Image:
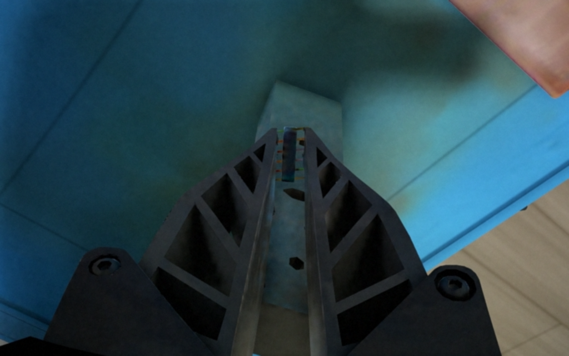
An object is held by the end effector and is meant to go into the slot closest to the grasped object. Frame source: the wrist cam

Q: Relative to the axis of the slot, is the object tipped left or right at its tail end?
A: left

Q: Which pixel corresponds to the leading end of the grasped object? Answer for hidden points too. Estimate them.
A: [290, 181]

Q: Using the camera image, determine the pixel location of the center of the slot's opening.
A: [300, 195]

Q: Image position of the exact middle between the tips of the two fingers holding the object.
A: [291, 154]

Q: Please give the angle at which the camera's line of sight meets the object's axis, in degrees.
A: 51

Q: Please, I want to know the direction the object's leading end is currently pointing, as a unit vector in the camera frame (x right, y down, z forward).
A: [-0.04, 0.78, 0.62]

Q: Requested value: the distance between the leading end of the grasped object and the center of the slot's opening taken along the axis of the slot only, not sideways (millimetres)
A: 3

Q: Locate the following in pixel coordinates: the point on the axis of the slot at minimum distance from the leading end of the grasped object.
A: [304, 187]

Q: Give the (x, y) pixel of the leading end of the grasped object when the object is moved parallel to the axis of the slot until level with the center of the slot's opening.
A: [286, 189]
